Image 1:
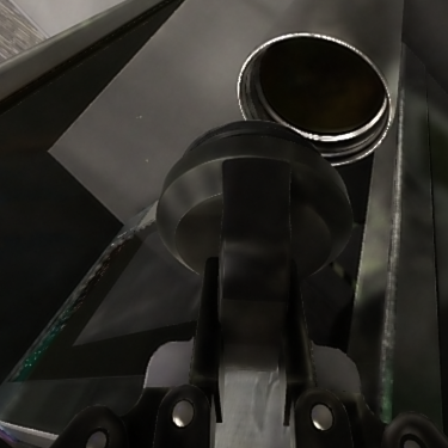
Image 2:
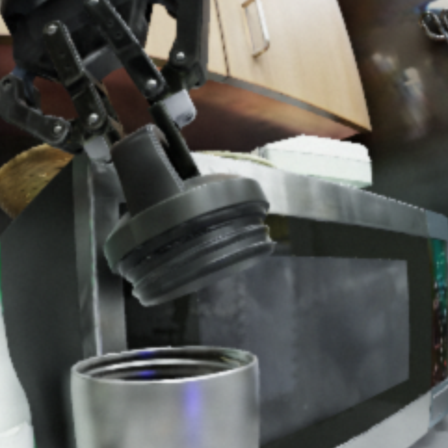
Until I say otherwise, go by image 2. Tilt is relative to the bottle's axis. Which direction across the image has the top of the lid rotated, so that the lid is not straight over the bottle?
Left
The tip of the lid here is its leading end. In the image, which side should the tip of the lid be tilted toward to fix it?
Left
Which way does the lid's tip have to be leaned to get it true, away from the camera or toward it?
Away
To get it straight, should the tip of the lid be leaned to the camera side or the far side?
Lean it 4° to the far side.
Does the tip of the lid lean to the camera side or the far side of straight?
It leans to the camera side, by 4°.
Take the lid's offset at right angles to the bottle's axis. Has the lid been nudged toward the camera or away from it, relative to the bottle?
Away from it
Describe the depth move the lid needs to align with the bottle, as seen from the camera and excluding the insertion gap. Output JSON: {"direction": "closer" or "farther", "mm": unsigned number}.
{"direction": "closer", "mm": 16.5}
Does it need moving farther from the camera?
No.
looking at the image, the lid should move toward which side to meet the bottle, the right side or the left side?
the left side
